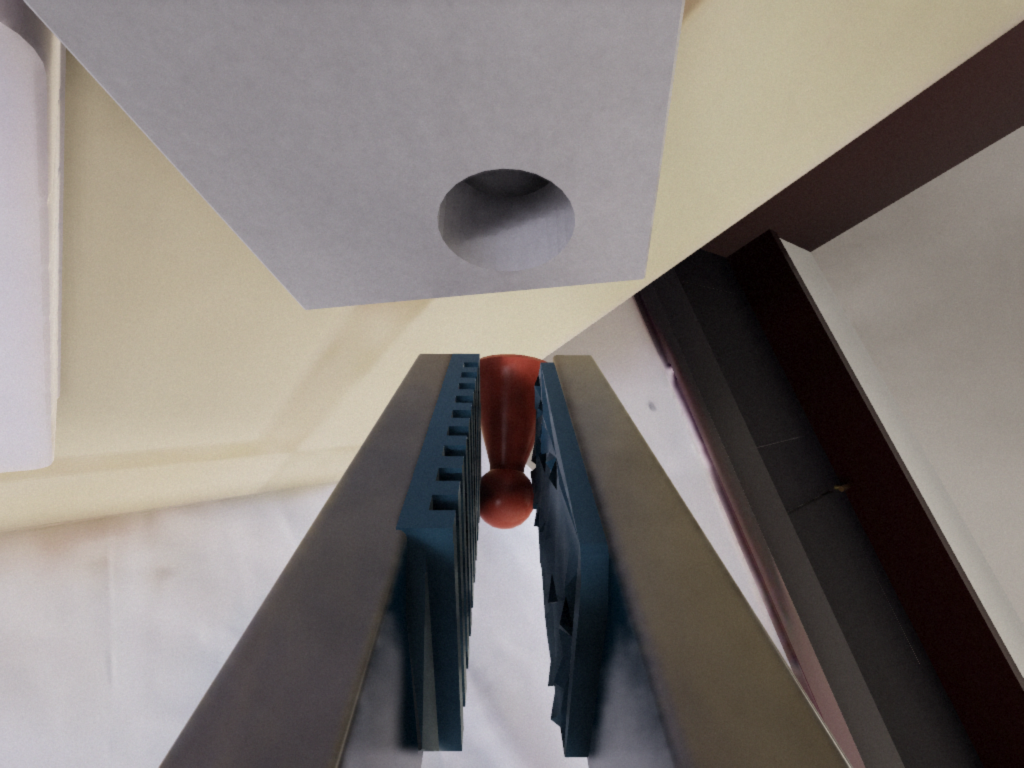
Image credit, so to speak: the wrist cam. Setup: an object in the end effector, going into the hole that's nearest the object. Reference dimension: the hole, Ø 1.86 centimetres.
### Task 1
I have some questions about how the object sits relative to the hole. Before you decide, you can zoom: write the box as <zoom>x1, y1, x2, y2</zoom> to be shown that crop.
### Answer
<zoom>180, 40, 790, 650</zoom>
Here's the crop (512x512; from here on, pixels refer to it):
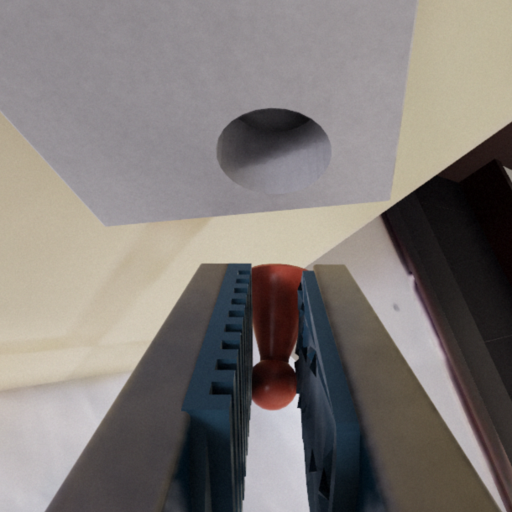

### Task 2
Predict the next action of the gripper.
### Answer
Swing the object's rear end 4° right and 5° towards the camera, pivoting on its leading end. Move the object 1 mm left and 26 mm towards the camera. Then guide it straight in.

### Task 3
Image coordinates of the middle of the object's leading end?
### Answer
(280, 279)

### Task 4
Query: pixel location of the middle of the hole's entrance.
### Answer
(273, 156)

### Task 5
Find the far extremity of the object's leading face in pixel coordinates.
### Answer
(280, 293)

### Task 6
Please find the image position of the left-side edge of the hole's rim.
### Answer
(216, 156)

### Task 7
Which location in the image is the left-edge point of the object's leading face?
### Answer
(240, 276)

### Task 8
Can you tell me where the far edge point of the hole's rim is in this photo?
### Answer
(274, 194)

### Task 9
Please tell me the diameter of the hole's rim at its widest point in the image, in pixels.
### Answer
115

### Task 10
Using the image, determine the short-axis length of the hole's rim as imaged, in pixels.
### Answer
85

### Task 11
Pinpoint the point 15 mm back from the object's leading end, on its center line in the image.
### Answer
(275, 350)

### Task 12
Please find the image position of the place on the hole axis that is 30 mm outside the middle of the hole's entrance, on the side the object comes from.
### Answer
(272, 329)

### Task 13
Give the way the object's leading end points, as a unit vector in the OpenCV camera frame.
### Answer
[0.08, -0.93, 0.36]

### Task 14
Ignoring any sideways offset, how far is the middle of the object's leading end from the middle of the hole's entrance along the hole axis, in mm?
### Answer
9 mm

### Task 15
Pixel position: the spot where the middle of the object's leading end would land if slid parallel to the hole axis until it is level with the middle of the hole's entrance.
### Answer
(280, 242)

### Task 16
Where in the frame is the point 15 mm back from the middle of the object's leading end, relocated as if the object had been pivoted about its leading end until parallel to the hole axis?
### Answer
(280, 348)
